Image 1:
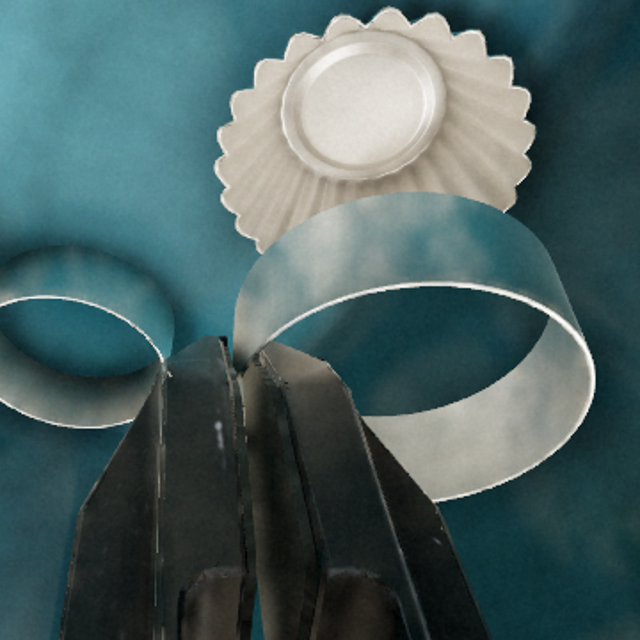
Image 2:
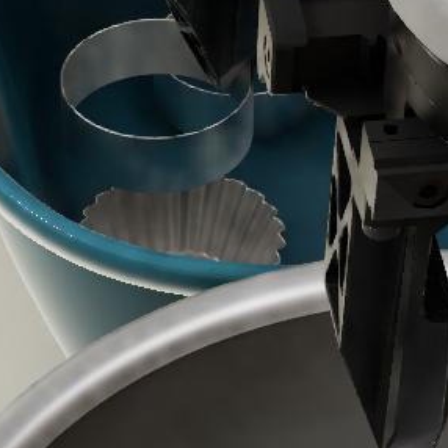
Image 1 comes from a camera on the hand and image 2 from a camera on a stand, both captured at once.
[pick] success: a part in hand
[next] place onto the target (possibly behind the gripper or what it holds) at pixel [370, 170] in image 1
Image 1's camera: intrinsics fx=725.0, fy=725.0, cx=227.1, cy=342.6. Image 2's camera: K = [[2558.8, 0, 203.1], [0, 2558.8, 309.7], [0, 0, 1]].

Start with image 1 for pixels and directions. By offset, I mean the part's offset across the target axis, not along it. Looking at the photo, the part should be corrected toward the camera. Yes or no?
Yes
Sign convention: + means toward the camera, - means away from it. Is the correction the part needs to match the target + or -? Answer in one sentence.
The correction is +.
